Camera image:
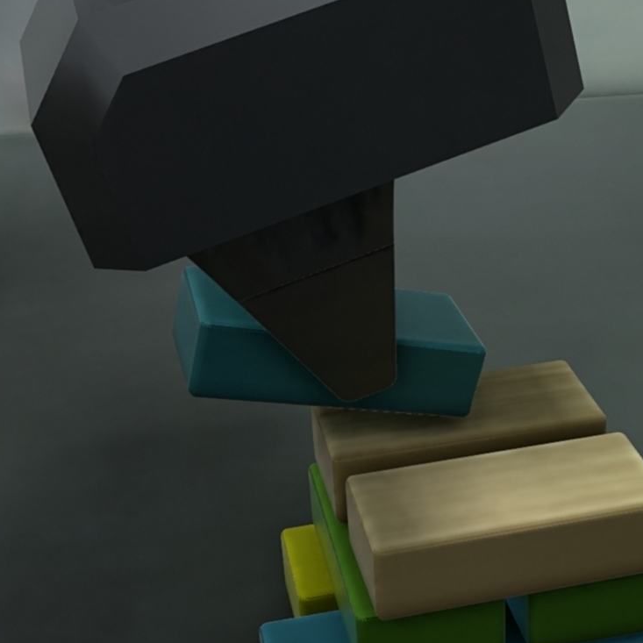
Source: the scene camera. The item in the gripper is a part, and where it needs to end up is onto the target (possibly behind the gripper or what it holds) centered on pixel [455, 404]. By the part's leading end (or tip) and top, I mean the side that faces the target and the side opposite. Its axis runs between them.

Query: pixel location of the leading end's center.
(319, 378)
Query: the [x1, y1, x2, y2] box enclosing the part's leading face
[169, 335, 470, 421]
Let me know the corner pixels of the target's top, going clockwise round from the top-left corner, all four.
(307, 394), (565, 356), (610, 415), (332, 459)
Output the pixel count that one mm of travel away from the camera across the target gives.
2.5
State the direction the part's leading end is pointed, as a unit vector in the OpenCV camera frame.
[-0.23, 0.87, 0.43]
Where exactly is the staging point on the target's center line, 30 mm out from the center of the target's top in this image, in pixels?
(452, 268)
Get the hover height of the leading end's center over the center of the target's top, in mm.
9.4 mm
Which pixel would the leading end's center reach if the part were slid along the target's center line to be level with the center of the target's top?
(322, 419)
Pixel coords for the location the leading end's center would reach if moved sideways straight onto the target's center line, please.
(454, 363)
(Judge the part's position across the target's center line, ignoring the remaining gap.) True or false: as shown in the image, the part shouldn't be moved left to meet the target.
True
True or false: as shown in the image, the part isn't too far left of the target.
False
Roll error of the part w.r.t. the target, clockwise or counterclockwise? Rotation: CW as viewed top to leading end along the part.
counterclockwise
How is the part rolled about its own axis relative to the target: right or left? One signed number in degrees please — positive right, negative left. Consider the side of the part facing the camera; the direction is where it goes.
2
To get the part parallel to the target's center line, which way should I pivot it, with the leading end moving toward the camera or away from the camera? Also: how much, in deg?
away, 2 degrees
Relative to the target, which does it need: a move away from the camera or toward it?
away
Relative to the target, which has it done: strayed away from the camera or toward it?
toward
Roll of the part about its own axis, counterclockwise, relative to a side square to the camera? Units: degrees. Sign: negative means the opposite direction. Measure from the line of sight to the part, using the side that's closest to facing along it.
18
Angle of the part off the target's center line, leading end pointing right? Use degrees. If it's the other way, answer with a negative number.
-15
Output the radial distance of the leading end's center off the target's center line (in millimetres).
27.0 mm
